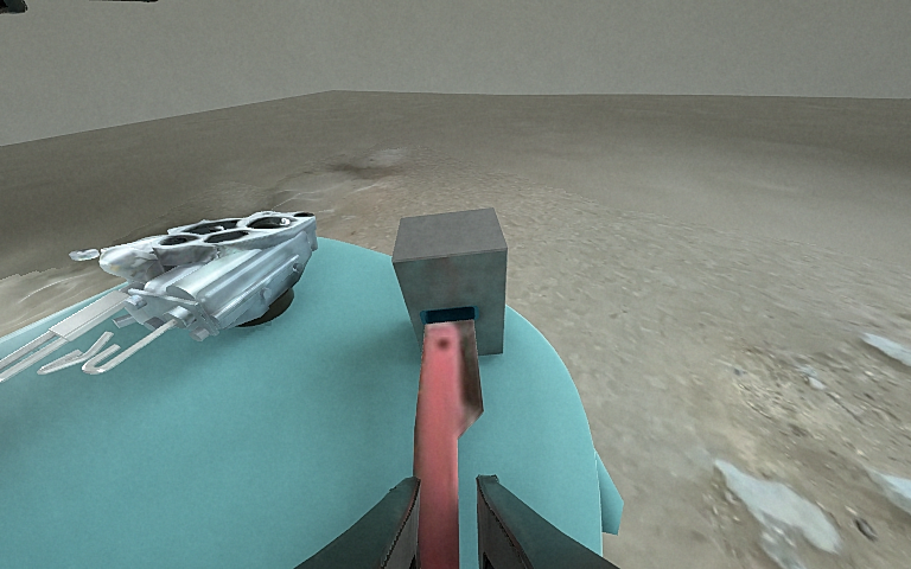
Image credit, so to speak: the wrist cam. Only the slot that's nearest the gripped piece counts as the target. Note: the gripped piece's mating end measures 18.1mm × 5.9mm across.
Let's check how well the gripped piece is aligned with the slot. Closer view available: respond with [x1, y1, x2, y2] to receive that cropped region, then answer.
[320, 220, 630, 530]
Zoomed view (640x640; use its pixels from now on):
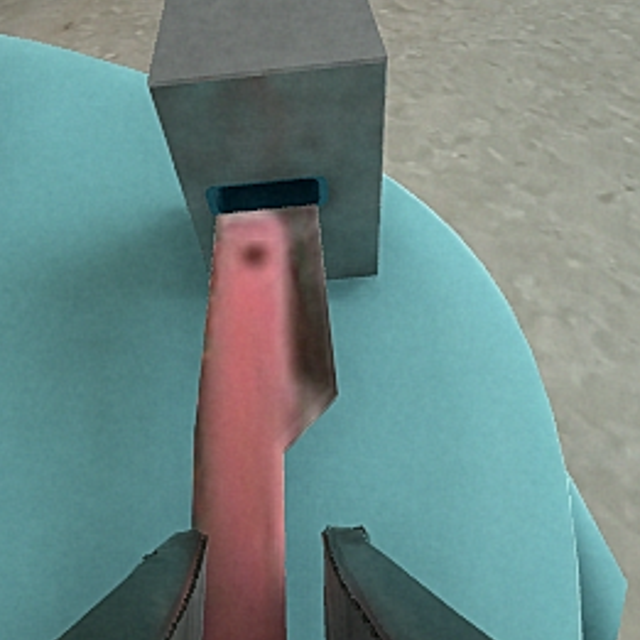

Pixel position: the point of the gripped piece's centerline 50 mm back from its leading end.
(278, 582)

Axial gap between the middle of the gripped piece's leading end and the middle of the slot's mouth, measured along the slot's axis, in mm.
5 mm

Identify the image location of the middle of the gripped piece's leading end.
(267, 212)

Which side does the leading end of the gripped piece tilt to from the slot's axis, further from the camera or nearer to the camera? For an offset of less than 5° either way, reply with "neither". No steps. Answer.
nearer

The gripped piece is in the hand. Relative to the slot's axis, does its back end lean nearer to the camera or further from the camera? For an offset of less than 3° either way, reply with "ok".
further

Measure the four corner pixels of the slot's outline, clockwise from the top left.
(211, 188), (319, 177), (321, 204), (218, 214)

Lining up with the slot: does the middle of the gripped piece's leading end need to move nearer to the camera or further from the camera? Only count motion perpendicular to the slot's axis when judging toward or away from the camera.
further

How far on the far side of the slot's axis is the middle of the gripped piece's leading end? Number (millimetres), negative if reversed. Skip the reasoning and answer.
-2

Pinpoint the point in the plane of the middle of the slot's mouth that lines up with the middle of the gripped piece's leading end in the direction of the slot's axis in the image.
(266, 190)

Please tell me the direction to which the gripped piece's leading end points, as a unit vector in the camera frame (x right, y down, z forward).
[-0.04, -0.75, 0.66]

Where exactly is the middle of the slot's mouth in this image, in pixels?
(267, 196)
